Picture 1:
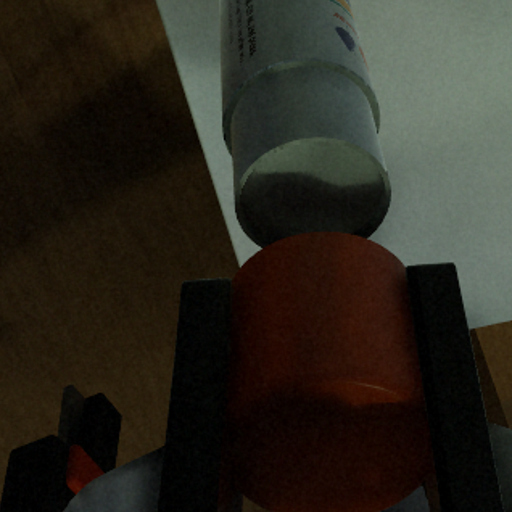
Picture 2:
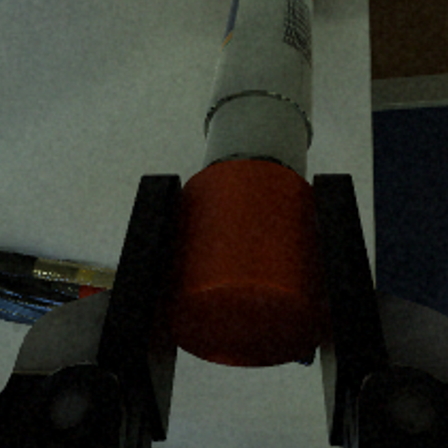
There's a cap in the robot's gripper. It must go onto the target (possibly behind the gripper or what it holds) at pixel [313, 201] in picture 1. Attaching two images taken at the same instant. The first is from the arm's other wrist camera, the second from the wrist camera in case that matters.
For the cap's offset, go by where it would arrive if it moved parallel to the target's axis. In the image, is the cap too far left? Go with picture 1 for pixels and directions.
Yes

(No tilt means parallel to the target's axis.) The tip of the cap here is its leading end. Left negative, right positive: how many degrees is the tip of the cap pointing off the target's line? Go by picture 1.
3°

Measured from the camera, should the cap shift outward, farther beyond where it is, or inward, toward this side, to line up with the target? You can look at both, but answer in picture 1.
Inward

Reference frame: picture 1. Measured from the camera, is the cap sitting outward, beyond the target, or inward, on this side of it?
Outward

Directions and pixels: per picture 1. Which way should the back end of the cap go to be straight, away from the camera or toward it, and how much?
Away from the camera, 2 degrees.
